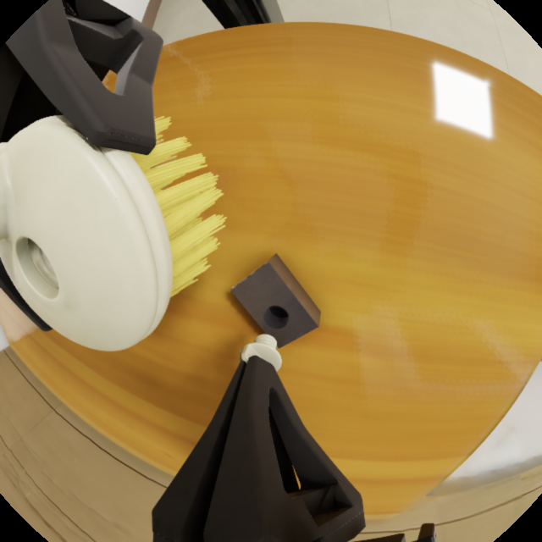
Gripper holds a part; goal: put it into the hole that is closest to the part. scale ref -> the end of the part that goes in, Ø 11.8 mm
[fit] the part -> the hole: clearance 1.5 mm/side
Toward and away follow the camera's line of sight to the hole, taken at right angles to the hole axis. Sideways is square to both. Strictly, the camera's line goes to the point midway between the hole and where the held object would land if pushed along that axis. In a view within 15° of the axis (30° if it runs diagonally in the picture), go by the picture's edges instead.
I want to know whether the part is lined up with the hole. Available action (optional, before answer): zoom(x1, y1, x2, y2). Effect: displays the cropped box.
zoom(230, 280, 330, 380)
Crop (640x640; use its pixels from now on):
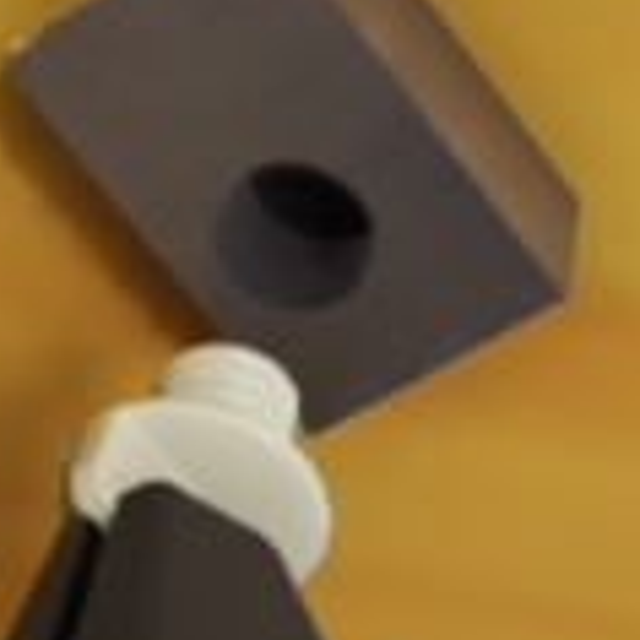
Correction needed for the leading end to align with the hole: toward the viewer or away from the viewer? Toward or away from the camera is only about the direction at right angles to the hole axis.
Toward
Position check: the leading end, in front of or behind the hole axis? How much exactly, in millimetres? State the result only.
6 mm behind
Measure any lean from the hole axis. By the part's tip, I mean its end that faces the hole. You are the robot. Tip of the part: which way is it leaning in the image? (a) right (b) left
b
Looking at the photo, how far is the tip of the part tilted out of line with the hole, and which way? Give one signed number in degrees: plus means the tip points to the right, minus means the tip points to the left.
-4.6°
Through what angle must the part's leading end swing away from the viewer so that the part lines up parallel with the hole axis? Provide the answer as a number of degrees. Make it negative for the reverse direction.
0.5
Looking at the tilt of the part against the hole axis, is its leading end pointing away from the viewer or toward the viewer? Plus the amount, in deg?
0.5° toward
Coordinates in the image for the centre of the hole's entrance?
(292, 239)
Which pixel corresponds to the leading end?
(230, 393)
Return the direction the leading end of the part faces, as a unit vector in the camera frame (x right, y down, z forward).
[0.16, -0.32, 0.93]
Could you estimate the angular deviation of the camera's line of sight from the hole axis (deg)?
30.2
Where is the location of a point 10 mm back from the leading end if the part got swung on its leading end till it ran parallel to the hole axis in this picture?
(197, 463)
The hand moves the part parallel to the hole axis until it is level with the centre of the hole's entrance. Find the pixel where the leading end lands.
(277, 293)
